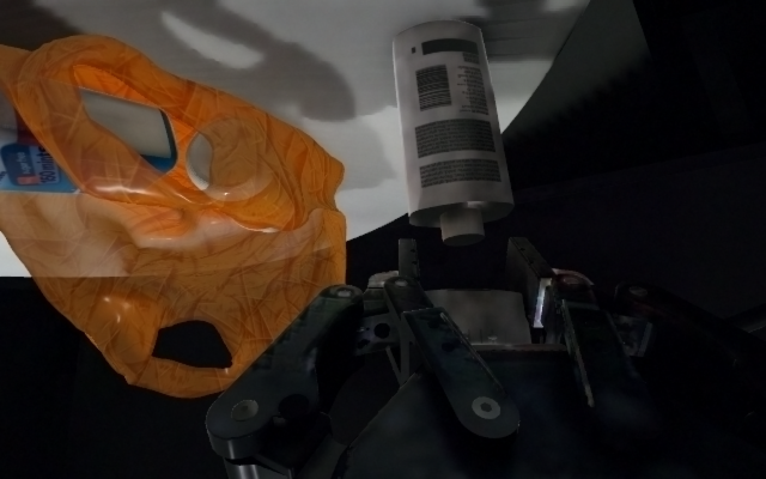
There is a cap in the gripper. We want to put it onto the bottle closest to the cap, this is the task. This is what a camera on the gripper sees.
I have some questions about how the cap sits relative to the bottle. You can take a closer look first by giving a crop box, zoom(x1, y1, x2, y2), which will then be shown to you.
zoom(400, 200, 570, 370)
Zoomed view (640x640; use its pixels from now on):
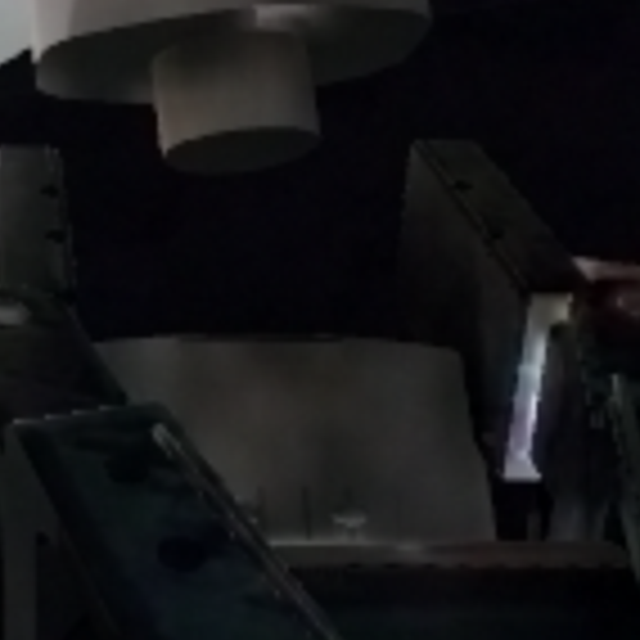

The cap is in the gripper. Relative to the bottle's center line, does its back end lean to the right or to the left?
left

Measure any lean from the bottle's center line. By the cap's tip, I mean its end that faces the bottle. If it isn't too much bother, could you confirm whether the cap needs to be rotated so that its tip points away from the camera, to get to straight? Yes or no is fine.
No

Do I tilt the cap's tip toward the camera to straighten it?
Yes.

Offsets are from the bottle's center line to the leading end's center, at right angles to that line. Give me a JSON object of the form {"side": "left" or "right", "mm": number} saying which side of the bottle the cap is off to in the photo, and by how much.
{"side": "left", "mm": 3}

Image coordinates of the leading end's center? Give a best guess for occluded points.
[247, 373]

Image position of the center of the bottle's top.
[241, 151]

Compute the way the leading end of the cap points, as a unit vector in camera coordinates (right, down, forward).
[0.02, -0.91, 0.42]

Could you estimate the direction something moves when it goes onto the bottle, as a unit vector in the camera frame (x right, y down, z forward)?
[-0.07, -0.95, 0.30]

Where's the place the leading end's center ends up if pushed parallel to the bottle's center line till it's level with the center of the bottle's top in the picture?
[218, 154]
